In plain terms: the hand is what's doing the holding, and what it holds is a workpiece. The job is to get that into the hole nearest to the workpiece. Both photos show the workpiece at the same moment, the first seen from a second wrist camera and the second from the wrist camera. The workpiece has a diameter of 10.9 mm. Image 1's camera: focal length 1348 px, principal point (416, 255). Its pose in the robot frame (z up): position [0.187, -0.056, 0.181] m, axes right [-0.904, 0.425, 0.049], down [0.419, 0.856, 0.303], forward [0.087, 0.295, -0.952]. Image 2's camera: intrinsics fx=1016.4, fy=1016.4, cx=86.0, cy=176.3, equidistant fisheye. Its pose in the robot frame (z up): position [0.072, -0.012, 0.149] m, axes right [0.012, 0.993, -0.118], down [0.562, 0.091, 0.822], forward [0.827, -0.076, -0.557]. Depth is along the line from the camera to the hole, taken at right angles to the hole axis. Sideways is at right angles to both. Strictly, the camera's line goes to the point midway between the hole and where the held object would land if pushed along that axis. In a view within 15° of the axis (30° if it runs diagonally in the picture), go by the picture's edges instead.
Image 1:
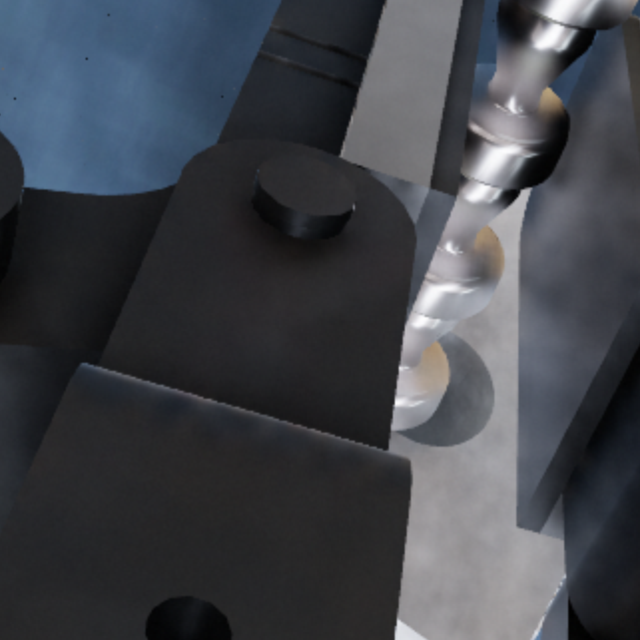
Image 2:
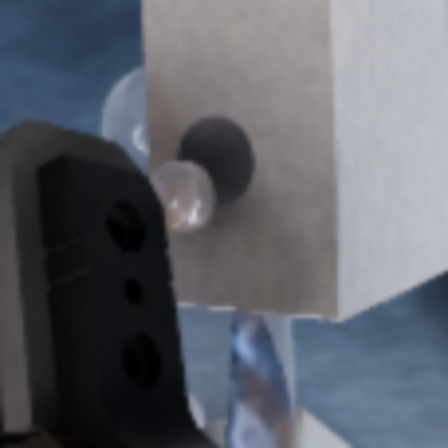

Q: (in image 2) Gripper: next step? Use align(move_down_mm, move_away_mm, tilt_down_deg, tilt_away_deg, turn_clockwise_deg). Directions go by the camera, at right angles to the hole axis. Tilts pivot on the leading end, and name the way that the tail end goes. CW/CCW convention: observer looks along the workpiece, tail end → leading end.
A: align(-5.1, -4.1, 8, -6, 0)
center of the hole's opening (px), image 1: (429, 383)
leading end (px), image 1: (383, 387)
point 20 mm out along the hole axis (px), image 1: (505, 274)
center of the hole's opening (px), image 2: (215, 161)
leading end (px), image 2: (189, 197)
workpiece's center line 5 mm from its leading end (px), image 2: (168, 196)
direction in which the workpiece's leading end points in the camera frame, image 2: [0.72, 0.04, 0.70]
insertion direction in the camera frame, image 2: [0.63, -0.08, 0.77]
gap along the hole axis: 2.6 mm
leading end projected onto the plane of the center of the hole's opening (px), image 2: (198, 195)
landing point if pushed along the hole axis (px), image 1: (375, 401)
